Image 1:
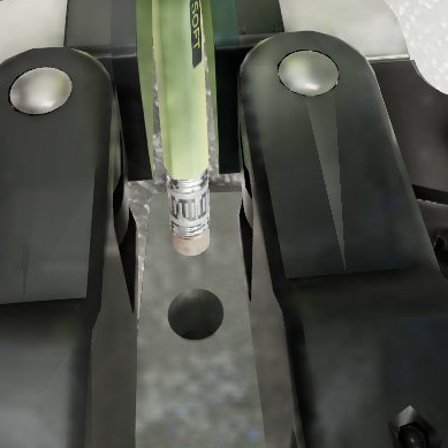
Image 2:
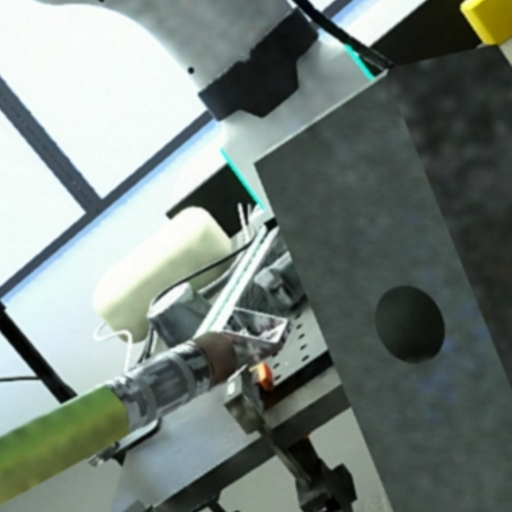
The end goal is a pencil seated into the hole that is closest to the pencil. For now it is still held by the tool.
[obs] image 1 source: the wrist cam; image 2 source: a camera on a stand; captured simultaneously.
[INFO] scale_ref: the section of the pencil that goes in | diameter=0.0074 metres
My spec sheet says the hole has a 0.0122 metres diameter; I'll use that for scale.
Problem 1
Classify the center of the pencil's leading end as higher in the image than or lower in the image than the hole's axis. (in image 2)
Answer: higher
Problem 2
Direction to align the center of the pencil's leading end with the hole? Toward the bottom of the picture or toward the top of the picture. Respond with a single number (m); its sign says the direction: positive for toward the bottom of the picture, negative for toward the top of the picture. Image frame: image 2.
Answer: 0.0068
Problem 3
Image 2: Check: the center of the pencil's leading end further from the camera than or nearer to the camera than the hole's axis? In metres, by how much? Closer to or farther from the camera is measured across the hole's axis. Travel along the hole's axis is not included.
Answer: 0.0007 m further
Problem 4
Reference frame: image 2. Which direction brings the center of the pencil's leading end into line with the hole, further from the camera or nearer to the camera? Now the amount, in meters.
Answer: 0.0007 m nearer
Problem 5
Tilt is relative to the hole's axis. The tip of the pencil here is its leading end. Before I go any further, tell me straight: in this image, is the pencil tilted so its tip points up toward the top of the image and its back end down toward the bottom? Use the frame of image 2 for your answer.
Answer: Yes
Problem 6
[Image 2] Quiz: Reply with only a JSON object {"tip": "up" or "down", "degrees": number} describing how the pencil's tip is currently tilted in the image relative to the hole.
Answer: {"tip": "up", "degrees": 4}
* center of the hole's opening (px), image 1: [195, 313]
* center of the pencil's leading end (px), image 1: [191, 242]
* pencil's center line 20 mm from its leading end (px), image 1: [186, 162]
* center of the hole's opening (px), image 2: [408, 325]
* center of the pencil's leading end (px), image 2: [220, 353]
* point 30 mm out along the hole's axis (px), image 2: [268, 388]
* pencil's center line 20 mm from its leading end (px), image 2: [106, 413]
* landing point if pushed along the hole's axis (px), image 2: [387, 285]
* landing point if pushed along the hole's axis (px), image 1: [199, 342]
